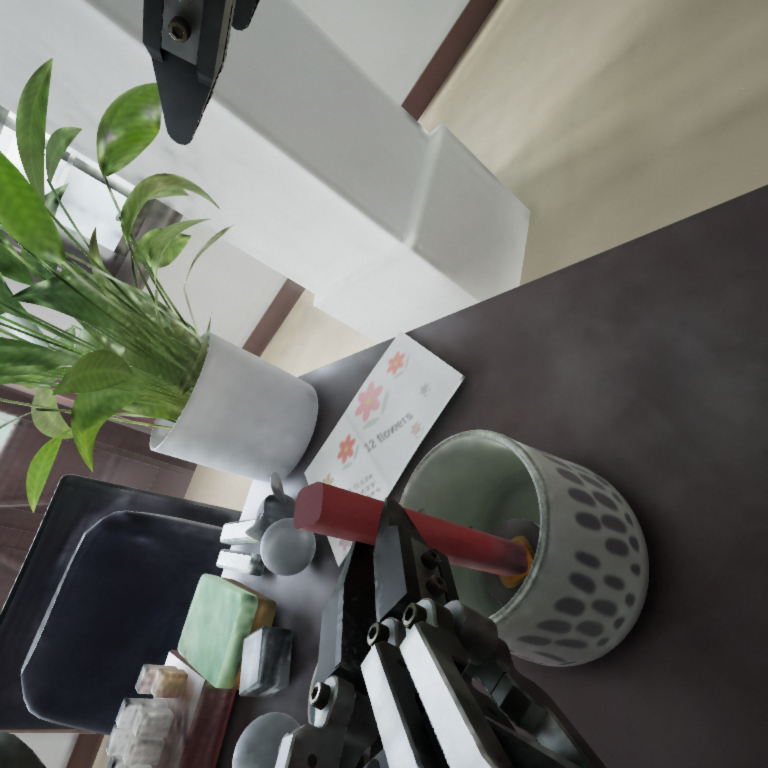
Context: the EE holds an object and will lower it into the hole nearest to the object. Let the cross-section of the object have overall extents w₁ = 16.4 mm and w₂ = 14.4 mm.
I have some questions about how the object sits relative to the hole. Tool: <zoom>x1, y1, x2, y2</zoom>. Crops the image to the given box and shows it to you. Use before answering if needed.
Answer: <zoom>400, 450, 580, 630</zoom>
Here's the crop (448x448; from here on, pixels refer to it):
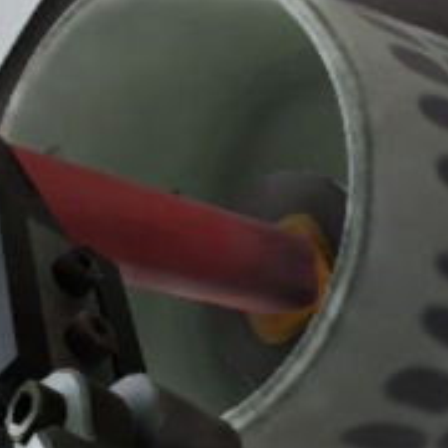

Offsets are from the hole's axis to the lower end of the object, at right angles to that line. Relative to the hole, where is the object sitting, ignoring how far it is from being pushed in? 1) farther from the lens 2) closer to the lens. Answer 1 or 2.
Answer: 2

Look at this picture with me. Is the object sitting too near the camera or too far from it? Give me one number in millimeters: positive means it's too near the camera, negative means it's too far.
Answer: +6 mm

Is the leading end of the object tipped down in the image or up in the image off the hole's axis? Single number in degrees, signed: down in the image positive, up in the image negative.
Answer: -2

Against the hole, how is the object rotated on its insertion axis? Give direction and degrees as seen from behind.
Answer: Clockwise 20°

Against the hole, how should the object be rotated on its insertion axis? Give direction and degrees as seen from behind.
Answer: Anticlockwise 20°

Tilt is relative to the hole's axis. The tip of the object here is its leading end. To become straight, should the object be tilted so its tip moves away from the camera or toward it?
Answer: It should be tilted so its tip moves toward the camera.

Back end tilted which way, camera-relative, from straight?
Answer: Toward the camera.

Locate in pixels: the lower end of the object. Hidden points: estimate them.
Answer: (279,273)

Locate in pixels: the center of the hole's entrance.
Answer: (285,277)

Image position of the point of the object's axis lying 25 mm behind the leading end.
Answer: (202,252)

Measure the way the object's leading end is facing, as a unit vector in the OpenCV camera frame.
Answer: [0.73, 0.37, 0.57]

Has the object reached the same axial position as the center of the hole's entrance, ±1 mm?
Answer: No

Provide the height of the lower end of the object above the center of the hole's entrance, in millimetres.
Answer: 10

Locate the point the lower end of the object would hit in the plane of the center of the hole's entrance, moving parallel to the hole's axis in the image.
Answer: (309,282)

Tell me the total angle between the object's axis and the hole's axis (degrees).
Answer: 3
